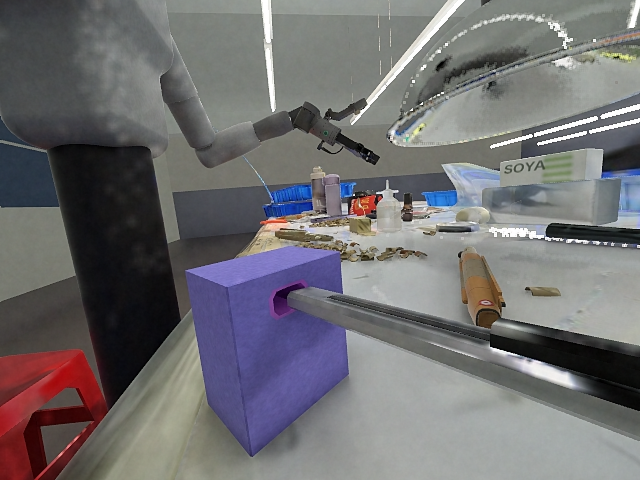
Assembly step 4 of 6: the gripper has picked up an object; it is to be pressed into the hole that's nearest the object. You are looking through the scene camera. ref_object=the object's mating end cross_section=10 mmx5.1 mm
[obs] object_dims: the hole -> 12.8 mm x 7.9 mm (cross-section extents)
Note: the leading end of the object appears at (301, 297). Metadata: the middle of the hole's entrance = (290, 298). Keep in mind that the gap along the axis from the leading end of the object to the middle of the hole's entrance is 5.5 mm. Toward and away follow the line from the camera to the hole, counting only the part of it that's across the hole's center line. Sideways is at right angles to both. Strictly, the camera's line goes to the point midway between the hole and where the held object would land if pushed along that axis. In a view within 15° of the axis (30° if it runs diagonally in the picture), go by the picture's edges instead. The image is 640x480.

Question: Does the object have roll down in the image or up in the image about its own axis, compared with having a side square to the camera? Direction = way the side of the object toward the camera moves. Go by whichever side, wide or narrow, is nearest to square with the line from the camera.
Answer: Down

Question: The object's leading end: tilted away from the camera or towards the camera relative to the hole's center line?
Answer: Away

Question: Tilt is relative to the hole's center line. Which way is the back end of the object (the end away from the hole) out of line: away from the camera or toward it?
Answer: Toward it

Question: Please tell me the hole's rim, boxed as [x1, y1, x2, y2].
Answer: [273, 283, 305, 315]

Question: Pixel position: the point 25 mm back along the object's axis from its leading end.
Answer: (365, 316)

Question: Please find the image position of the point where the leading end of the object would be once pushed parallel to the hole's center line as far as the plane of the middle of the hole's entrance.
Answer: (289, 293)

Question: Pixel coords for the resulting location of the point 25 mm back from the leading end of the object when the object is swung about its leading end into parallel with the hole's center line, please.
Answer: (371, 319)

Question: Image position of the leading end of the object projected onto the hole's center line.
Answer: (301, 302)
